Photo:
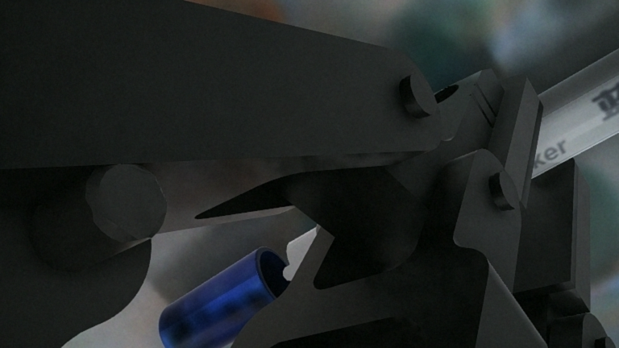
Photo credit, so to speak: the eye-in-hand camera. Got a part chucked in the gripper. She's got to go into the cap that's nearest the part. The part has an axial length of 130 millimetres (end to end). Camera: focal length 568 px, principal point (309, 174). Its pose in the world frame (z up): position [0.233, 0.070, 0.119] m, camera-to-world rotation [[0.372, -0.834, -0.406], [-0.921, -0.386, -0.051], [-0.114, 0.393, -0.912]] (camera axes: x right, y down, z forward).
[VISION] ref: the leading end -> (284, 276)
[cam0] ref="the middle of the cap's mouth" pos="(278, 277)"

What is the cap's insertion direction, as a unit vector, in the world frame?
[-0.85, 0.53, 0.01]

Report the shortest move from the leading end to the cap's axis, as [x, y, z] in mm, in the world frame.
[0.3, 0.6, 0.4]

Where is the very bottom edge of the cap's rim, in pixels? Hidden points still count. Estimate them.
(293, 304)

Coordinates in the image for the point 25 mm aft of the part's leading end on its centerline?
(376, 225)

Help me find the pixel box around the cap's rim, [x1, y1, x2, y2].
[260, 250, 296, 305]

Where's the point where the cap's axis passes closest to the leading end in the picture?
(282, 275)

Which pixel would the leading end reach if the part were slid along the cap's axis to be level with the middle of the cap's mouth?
(280, 278)
